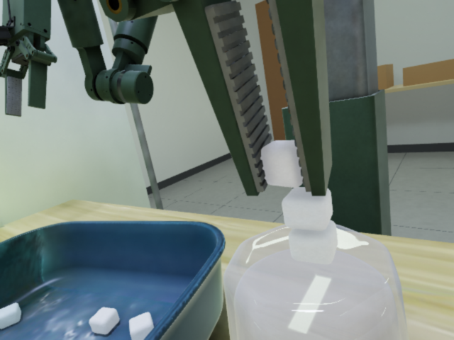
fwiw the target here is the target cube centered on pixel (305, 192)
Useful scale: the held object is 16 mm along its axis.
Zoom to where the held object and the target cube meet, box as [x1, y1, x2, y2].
[230, 100, 380, 250]
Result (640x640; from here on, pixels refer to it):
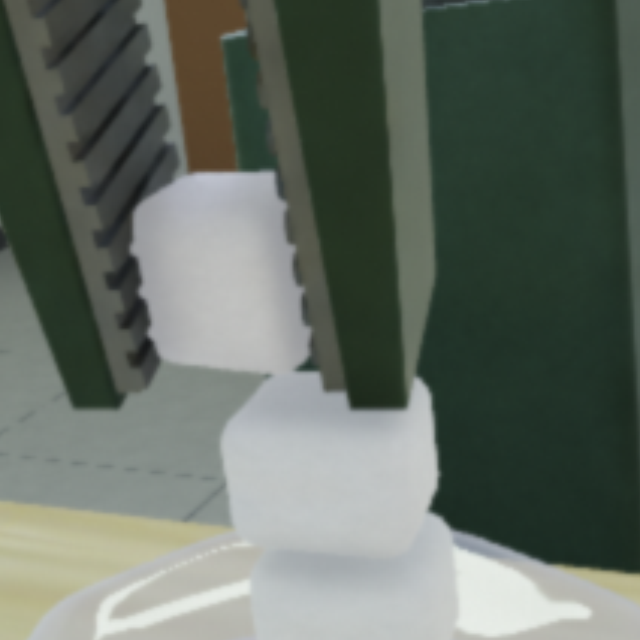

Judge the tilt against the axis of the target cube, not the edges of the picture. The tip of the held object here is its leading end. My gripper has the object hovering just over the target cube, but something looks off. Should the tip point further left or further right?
Further left.

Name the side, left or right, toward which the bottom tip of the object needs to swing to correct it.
left

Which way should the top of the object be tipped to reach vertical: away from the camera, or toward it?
away

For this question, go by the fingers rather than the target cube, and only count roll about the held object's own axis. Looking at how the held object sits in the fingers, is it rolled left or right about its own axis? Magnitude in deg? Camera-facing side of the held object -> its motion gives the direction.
14.0° left

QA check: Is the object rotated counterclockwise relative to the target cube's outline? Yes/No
No

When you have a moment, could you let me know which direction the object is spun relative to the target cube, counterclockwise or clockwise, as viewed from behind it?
Clockwise

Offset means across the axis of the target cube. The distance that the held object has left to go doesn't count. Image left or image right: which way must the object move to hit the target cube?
Image right

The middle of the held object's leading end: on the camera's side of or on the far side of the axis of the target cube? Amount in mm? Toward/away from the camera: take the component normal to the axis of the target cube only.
5 mm to the far side

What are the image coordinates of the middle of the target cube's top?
(323, 393)

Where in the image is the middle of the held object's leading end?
(249, 348)

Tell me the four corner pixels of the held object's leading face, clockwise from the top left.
(146, 369), (210, 316), (353, 327), (295, 386)

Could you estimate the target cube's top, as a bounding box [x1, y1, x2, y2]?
[217, 365, 426, 427]

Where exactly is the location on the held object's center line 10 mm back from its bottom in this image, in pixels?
(232, 251)

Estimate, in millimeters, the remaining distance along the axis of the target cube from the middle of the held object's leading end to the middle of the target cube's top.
3 mm

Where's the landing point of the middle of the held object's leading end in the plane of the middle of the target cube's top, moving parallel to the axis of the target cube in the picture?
(253, 382)

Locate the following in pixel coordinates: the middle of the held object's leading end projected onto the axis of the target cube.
(319, 357)
